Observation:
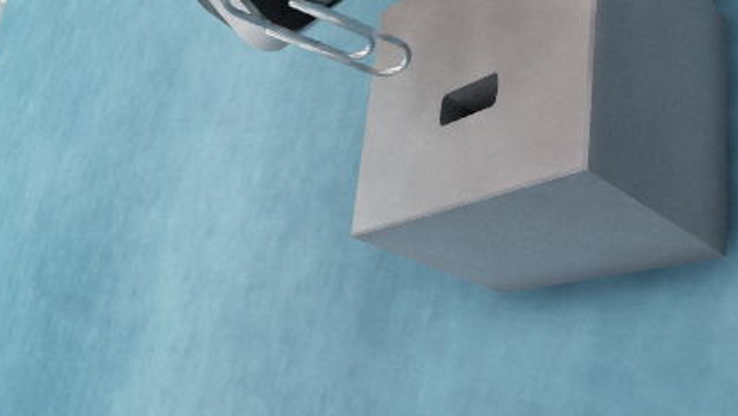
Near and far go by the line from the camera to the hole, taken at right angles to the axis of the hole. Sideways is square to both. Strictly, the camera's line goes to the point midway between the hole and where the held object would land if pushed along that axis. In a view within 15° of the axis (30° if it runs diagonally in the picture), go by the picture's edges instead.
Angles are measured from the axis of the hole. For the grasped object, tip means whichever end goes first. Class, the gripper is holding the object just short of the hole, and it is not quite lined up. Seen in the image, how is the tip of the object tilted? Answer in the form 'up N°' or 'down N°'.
up 8°

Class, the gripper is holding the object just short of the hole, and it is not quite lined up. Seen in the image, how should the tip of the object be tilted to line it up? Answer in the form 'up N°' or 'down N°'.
down 8°

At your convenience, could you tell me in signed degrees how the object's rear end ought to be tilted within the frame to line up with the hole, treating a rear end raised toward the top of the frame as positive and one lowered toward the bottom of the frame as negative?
+8°

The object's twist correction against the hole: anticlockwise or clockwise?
The twist correction is clockwise.
